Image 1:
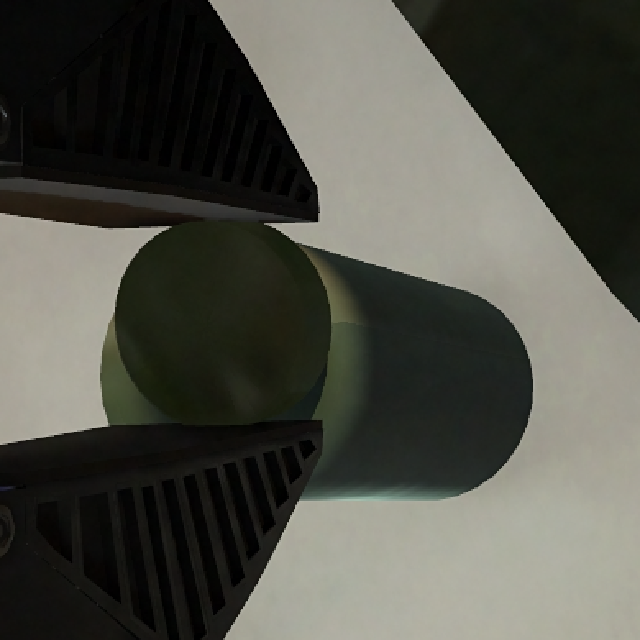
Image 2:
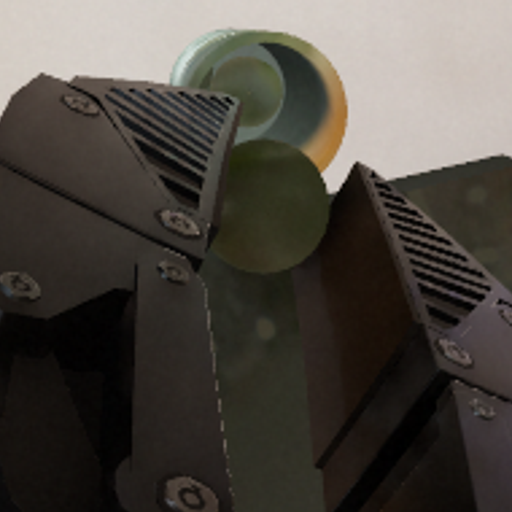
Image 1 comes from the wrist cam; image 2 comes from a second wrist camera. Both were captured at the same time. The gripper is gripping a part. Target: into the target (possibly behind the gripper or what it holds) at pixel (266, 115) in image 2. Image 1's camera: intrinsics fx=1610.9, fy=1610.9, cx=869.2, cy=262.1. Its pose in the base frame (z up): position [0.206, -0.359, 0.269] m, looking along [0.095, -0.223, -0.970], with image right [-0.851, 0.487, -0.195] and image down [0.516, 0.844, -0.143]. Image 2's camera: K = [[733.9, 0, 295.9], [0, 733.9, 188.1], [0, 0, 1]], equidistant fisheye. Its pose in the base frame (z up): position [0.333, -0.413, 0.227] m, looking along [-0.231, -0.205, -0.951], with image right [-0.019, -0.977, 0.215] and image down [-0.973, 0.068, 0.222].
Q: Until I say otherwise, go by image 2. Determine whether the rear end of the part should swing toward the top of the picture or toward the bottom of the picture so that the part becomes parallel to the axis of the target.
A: down

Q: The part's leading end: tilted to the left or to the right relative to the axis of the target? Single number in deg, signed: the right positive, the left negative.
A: 12

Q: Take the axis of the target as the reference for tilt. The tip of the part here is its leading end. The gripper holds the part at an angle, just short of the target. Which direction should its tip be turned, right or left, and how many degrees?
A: Left, 12 degrees

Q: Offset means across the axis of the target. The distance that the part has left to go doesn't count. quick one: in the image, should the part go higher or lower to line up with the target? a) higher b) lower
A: a

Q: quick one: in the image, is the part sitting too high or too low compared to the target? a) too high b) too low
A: b
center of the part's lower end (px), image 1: (238, 320)
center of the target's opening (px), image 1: (219, 362)
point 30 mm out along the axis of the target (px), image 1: (74, 342)
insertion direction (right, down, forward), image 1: [0.20, 0.14, 0.97]
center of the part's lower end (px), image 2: (263, 203)
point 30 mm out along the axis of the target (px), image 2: (295, 136)
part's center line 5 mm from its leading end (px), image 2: (262, 206)
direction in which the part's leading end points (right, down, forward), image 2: [-0.01, -0.12, 0.99]
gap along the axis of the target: 19.6 mm
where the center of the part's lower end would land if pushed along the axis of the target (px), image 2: (248, 182)
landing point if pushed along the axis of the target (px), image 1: (320, 335)
